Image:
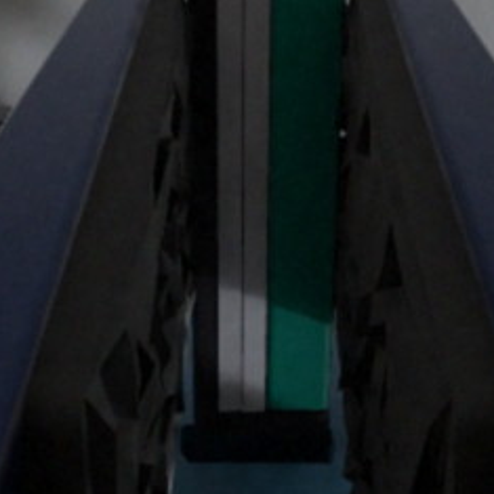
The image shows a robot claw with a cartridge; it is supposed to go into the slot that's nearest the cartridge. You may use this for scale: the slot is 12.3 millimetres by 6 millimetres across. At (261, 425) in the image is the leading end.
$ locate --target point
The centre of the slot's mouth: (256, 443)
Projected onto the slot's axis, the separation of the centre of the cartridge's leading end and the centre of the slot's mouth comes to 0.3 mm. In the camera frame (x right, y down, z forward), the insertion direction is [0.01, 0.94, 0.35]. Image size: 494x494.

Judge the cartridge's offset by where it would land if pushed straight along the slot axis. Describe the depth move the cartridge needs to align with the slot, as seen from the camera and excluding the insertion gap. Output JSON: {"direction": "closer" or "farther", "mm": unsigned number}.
{"direction": "closer", "mm": 2.3}
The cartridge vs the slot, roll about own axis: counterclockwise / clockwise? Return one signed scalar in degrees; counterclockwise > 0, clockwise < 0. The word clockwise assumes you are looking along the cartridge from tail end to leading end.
-2
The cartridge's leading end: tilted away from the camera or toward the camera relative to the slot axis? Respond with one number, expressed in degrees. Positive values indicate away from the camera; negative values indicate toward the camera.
2
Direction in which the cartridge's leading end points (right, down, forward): [0.02, 0.92, 0.38]
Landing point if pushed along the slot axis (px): (261, 428)
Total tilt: 2°
